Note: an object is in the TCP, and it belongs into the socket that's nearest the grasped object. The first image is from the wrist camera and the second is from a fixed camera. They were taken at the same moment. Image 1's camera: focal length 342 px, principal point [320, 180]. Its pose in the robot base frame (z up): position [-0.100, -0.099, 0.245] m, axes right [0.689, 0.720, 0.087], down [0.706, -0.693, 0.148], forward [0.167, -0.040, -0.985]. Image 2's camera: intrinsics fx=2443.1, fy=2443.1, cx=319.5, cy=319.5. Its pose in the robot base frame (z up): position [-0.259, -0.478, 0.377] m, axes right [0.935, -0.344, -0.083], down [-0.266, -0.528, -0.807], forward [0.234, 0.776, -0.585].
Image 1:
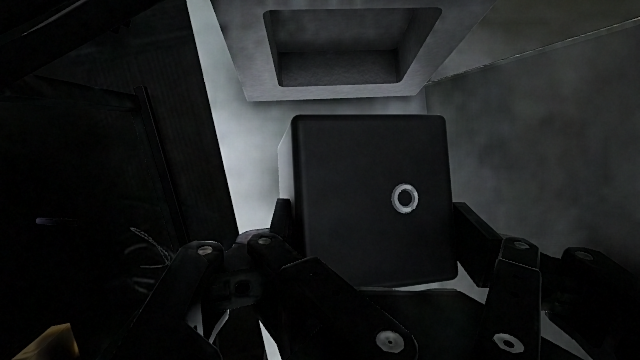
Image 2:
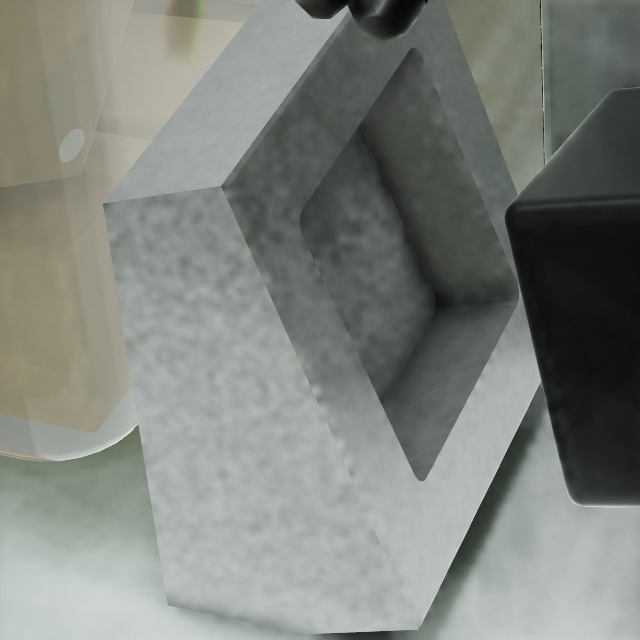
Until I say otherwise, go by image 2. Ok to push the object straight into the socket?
No. Swing the object's rear end 4° up in the image and 3° closer to the camera, pivoting on its leading end. Twist it 10° counterclockwise, as seen from its rear end. Shift the object 11.5 mm up in the image and 9.1 mm closer to the camera. Then guide it straight in.
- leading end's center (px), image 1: [350, 130]
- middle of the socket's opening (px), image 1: [346, 54]
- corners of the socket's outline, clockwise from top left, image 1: [262, 10], [452, 6], [399, 83], [274, 87]
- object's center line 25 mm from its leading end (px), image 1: [354, 176]
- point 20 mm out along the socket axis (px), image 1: [349, 92]
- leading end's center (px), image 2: [585, 293]
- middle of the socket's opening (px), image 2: [418, 260]
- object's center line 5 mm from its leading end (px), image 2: [607, 292]
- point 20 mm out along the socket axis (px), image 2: [498, 250]
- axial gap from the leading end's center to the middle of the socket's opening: 35.7 mm
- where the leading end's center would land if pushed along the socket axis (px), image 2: [442, 309]
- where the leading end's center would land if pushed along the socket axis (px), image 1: [345, 68]
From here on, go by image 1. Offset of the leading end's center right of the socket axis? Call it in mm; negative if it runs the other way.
-1.0
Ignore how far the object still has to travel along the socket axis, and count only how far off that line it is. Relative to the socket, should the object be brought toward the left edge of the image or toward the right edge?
It should be brought toward the right edge.
